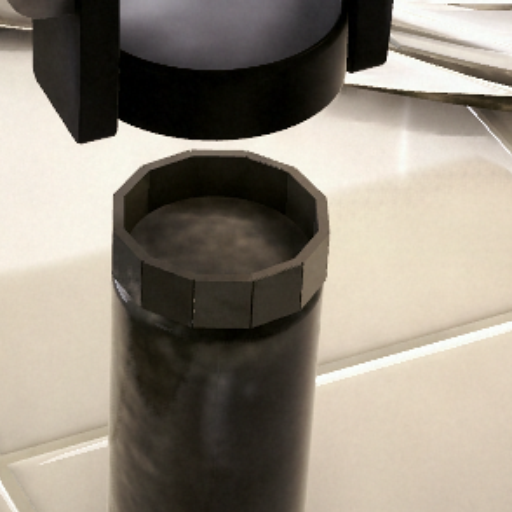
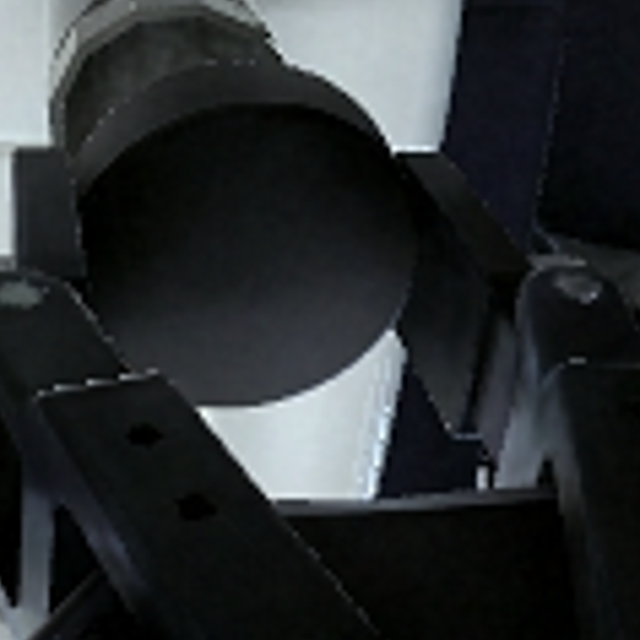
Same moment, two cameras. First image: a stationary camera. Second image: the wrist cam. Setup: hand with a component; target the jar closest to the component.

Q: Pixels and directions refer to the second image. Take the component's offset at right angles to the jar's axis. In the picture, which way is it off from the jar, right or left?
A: right
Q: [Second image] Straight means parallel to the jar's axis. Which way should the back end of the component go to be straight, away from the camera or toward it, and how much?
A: Toward the camera, 4 degrees.
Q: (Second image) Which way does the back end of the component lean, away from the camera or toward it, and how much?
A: Away from the camera, 4 degrees.
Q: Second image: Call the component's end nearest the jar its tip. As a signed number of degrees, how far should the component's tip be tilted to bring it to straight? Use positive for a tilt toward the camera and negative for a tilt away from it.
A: -4°
